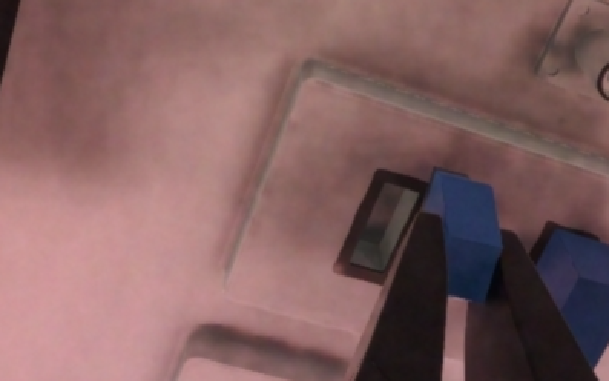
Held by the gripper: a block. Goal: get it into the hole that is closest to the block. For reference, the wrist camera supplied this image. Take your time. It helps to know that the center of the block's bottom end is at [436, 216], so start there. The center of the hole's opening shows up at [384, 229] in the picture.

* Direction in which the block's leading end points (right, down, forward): [-0.11, -0.24, 0.96]
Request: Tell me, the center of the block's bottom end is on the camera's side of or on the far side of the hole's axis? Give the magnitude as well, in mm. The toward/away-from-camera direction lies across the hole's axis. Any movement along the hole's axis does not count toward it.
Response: Camera's side, 3.1 mm
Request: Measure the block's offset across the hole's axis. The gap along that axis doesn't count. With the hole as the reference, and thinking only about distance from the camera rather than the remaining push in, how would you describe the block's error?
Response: Closer to the camera than the target
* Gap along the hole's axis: 4.3 mm
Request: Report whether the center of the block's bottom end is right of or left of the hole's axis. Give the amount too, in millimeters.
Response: Right, 10.2 mm
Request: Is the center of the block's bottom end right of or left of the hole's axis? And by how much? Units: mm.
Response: Right, 10.2 mm
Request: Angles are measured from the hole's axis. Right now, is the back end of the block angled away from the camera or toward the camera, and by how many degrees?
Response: Toward the camera, 11 degrees
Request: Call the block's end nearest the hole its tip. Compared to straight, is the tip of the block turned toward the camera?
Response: No
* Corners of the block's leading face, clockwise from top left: [433, 166], [467, 174], [439, 265], [405, 258]
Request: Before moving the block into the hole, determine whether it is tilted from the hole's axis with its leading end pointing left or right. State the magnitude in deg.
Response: Left, 5 degrees
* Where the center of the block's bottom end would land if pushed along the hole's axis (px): [433, 205]
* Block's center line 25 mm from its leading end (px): [465, 268]
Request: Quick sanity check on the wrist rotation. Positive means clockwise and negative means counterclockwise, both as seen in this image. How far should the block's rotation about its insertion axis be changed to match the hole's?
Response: 5°
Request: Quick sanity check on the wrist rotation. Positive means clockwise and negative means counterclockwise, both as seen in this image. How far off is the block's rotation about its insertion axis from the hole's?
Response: -5°
